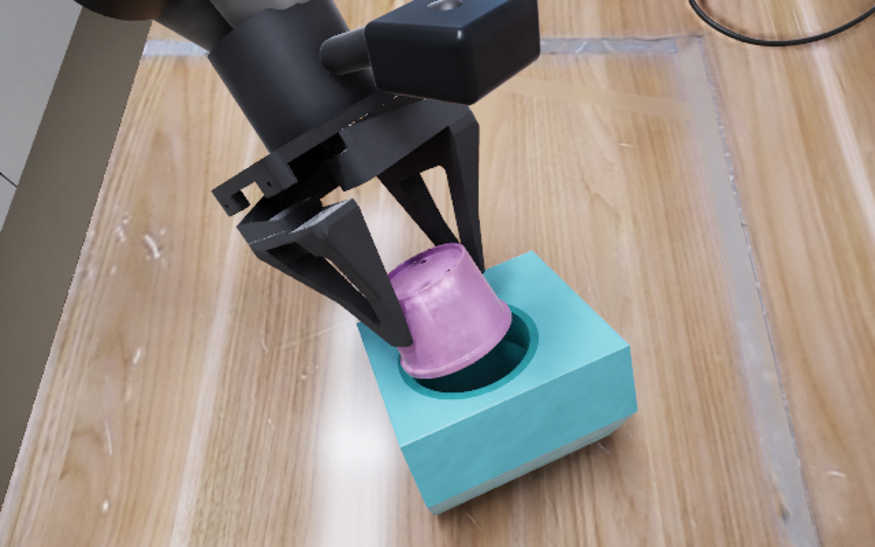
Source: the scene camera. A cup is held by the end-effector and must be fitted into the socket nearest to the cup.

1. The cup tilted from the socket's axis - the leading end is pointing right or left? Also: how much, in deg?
11° right
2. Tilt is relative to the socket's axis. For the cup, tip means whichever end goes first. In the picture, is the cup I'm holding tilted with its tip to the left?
No
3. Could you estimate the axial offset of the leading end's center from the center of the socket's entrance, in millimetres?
10.5
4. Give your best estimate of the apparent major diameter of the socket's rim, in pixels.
128
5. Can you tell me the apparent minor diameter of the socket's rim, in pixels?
81
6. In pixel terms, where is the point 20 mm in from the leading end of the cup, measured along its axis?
[438, 306]
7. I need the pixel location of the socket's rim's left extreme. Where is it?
[406, 365]
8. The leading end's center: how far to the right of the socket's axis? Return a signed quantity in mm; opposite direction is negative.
-3.8
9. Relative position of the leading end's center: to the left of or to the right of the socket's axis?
Left
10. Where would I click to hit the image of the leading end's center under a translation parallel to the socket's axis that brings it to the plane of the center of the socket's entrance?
[461, 354]
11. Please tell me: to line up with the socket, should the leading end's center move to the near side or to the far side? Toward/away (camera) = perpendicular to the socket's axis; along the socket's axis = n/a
Far side
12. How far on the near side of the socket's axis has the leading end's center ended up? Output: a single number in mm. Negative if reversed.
4.9
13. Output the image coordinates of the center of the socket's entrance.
[466, 346]
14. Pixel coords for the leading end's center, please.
[456, 338]
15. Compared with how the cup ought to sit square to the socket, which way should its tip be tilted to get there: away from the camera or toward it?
Away from the camera
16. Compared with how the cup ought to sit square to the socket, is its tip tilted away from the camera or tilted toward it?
Toward it
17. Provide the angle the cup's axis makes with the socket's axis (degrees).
15
